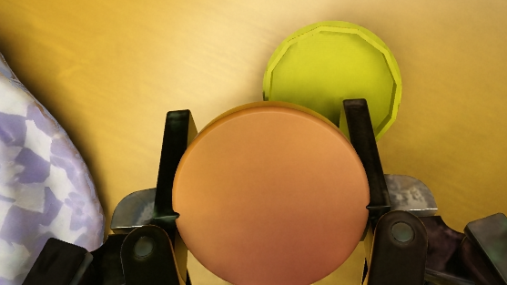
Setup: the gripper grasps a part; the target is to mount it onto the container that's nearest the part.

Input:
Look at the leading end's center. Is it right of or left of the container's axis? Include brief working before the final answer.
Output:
Leading end at (270,191), container at (331,94)
Gap along the axis ≈ 31.2 mm
Pushed straight on, it lands at (281,155)
Its miss has a component of 48.5 px left
Scale that way ≈ 3.02 px/mm
Offset = 48.5 / 3.02 = 16.1 mm
So: Left
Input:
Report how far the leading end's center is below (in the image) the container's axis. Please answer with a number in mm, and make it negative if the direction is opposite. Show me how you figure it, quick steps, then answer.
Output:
Leading end at (270,191), container at (331,94)
Gap along the axis ≈ 31.2 mm
Pushed straight on, it lands at (281,155)
Its miss has a component of 62.6 px down in the image
Scale that way ≈ 2.91 px/mm
Offset = 62.6 / 2.91 = 21.5 mm
So: 21.5
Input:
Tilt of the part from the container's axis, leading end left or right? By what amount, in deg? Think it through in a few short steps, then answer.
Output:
Leading end at (270,191)
10 mm back along its center line: (269,206)
If it were straight, that would be at (266,206)
The difference has a component of 3.7 px right
At about 3.96 px/mm, that's 3.7 / 3.96 = 0.9 mm
Its rear end leans asin(0.9 / 10) = 5° that way, so its leading end points left
So: 5° left
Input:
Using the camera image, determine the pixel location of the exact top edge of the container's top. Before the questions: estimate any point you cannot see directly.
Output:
(333,25)
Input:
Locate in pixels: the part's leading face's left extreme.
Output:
(179,189)
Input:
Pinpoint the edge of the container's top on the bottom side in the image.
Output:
(328,159)
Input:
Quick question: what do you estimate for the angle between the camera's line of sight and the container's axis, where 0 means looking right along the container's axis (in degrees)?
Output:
10
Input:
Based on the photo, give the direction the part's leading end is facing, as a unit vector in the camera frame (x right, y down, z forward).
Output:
[0.04, -0.22, 0.97]
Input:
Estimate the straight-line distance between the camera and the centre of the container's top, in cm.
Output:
14.6 cm
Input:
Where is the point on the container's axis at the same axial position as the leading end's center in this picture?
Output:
(333,116)
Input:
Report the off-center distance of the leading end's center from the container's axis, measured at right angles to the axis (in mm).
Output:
26.9
